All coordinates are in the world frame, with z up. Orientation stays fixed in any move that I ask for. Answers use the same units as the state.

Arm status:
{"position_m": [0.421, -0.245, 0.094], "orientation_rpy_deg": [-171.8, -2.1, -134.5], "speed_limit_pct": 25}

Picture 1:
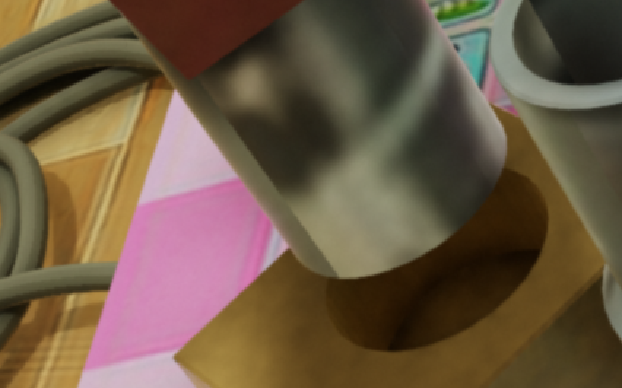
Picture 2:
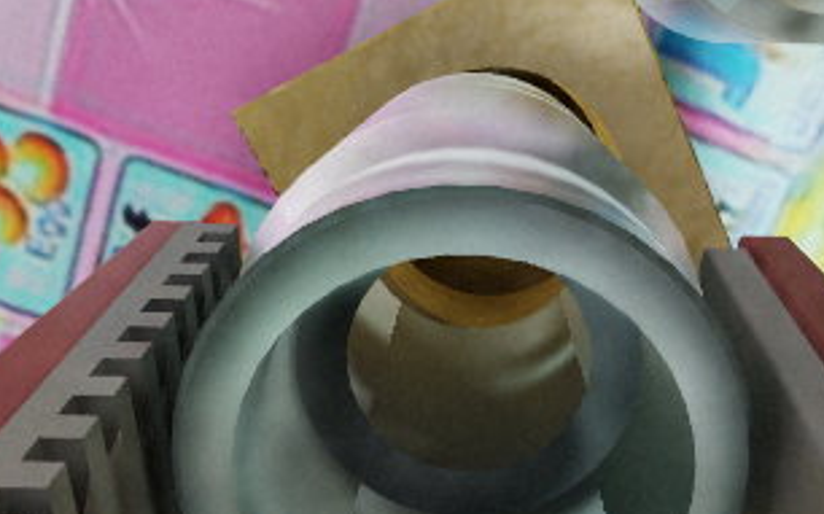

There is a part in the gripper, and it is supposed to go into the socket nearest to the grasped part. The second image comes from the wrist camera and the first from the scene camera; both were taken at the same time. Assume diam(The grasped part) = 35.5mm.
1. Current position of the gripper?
[0.421, -0.245, 0.094]

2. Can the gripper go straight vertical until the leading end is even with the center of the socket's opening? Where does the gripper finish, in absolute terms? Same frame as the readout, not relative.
[0.421, -0.245, 0.082]

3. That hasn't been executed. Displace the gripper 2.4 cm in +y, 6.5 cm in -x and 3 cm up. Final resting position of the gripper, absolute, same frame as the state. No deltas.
[0.356, -0.221, 0.124]
